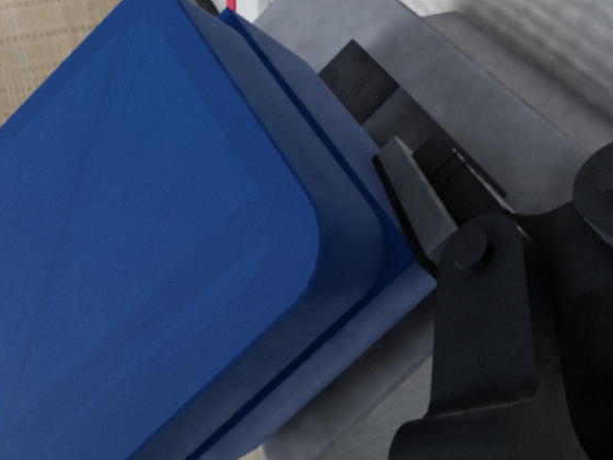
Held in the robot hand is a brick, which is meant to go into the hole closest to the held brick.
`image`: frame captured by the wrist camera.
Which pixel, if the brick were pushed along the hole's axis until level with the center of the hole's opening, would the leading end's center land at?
[302, 237]
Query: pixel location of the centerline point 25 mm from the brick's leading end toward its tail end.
[223, 226]
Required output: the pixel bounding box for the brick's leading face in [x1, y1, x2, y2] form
[152, 61, 469, 449]
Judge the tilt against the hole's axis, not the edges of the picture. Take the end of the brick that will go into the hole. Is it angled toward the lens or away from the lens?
Away from the lens
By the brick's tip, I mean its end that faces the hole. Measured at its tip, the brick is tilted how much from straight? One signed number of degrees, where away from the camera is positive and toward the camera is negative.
+10°
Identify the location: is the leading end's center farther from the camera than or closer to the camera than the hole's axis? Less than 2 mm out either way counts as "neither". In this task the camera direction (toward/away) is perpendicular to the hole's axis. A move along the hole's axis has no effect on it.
Farther
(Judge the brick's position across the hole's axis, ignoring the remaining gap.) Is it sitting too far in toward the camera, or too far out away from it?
Too far out away from it
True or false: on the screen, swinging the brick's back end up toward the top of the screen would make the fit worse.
False
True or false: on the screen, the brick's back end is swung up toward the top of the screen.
False
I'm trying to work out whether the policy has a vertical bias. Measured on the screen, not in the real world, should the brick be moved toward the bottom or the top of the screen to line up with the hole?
Top
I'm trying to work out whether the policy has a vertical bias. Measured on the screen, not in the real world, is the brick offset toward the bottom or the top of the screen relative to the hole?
Bottom
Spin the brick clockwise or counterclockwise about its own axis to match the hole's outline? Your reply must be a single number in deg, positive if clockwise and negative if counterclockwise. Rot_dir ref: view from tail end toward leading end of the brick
-1
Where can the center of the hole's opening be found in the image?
[330, 187]
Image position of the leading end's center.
[284, 231]
